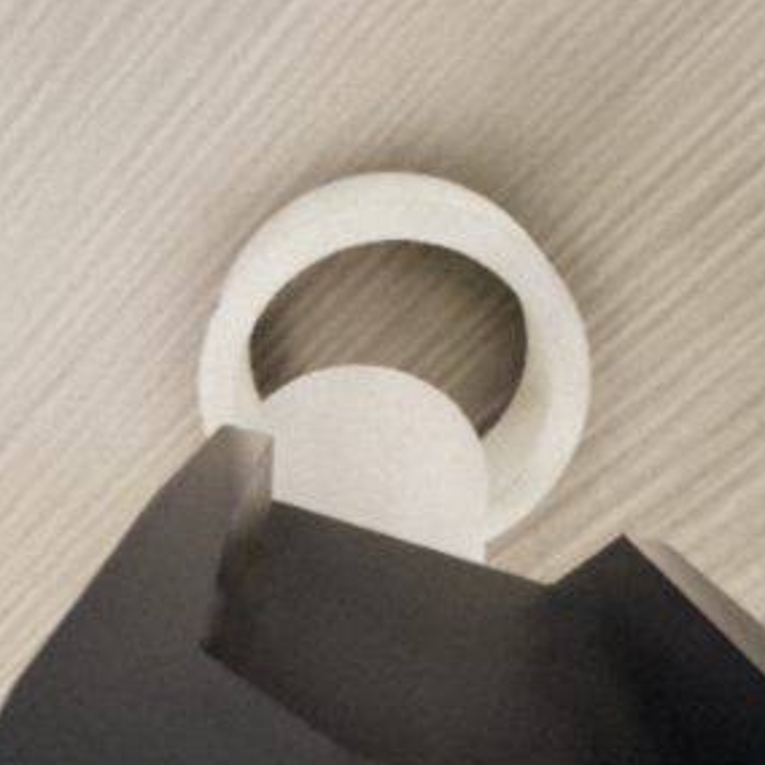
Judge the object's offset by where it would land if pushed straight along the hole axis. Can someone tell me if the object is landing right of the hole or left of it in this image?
It's landing left of it.
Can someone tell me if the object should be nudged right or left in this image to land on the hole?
It should be nudged right.
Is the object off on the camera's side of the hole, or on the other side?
the other side
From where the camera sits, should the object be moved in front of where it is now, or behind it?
in front
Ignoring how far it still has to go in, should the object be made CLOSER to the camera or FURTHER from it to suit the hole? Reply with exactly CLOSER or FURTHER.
CLOSER
